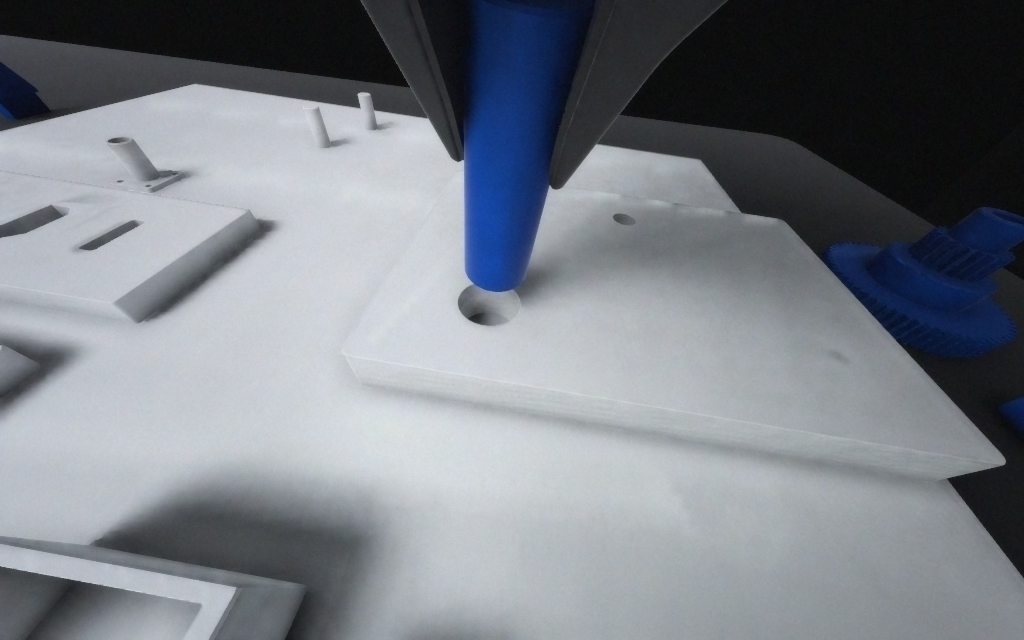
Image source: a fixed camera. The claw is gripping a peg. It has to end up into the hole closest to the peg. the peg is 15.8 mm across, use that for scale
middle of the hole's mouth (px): (489, 301)
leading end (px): (495, 268)
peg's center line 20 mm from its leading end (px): (504, 200)
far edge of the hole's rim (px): (490, 281)
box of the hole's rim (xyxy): [458, 281, 520, 325]
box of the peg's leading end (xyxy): [464, 245, 526, 293]
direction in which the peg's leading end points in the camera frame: [-0.13, 0.53, 0.84]
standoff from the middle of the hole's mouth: 11 mm
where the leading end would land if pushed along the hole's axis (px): (493, 298)
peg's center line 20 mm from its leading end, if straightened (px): (500, 191)
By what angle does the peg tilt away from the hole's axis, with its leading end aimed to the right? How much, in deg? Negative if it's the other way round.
-2
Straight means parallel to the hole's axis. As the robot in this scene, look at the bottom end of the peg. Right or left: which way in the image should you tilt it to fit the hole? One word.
right
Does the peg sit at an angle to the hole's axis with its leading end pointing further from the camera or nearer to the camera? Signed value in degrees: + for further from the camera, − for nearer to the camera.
10
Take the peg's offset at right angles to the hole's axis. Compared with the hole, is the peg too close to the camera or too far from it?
Too far
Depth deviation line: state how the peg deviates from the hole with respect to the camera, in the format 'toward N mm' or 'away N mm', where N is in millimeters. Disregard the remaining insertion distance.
away 2 mm
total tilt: 10 degrees
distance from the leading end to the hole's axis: 2 mm
